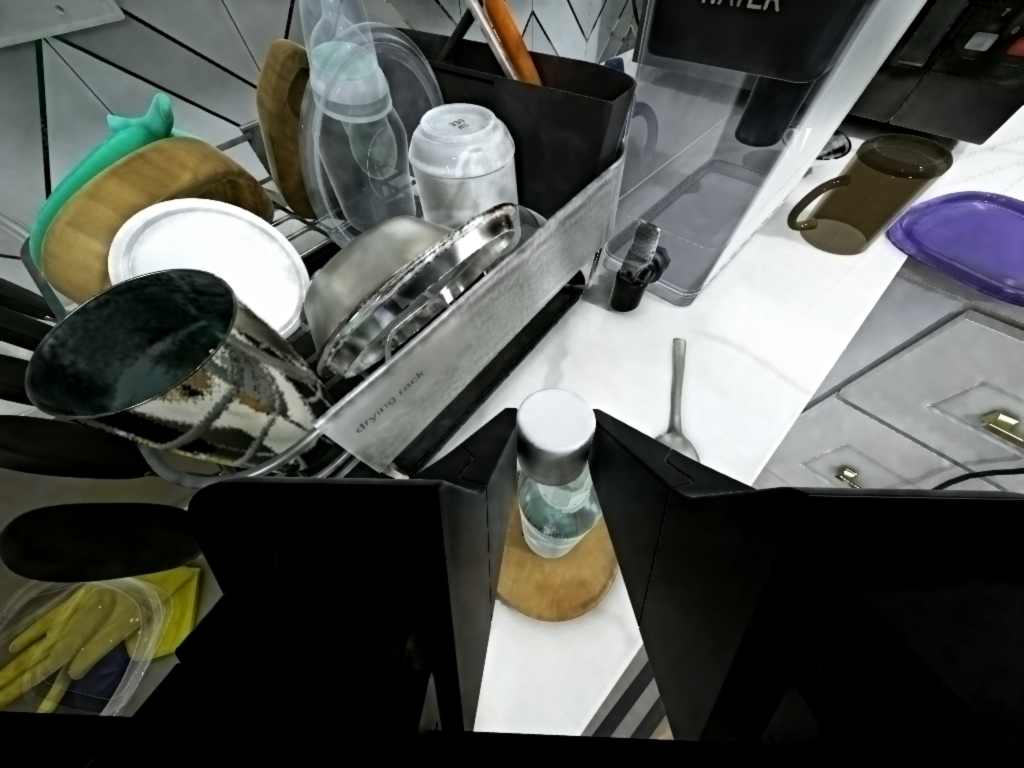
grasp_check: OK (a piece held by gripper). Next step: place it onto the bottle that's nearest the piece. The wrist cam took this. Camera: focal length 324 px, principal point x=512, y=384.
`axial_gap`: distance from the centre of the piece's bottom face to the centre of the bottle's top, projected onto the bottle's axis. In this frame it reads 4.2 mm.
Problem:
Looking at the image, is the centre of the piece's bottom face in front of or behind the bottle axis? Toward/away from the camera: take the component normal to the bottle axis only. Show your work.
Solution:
Bottom at x=551, y=453, bottle at x=568, y=469
Gap along the axis ≈ 4.2 mm
Pushed straight on, it lands at x=551, y=457
Its miss has a component of 6.8 px away from the viewer
Scale that way ≈ 2.87 px/mm
Offset = 6.8 / 2.87 = 2.4 mm
=> Behind

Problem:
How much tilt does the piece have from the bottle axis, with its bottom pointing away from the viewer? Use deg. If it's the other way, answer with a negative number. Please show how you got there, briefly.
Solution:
If it were straight, the piece would be seen about 19° from end-on
It's seen about 30° from end-on
Its tail end leans 30 - 19 = 11° away from the viewer, so its bottom points toward the viewer
=> -11
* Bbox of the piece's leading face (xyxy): [517, 424, 586, 487]
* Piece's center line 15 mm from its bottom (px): x=554, y=428
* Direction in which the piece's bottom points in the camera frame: [0.04, 0.66, 0.75]
